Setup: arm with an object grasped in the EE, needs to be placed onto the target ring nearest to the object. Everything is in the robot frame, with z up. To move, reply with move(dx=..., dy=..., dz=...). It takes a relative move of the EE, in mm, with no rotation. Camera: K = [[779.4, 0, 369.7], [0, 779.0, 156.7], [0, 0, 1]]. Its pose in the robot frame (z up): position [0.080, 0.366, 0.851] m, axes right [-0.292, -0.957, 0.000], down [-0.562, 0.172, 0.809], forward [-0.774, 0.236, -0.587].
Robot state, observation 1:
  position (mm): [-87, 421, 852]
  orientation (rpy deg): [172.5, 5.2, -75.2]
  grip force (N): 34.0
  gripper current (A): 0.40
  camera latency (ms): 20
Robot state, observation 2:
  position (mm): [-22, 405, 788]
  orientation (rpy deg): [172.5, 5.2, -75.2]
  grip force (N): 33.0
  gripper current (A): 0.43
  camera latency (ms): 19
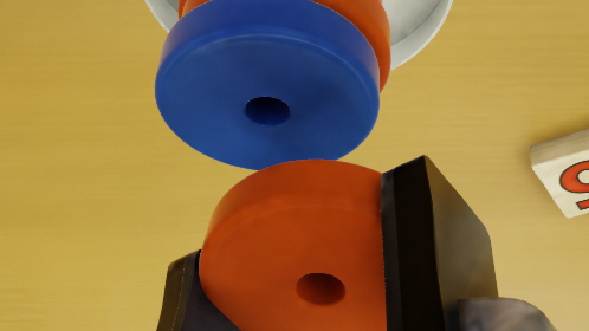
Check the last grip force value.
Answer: 33.0 N
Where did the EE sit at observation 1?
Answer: [-87, 421, 852]
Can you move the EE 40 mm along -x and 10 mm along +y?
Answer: move(dx=-40, dy=10, dz=0)
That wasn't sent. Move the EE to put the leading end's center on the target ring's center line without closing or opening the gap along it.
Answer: move(dx=11, dy=7, dz=0)
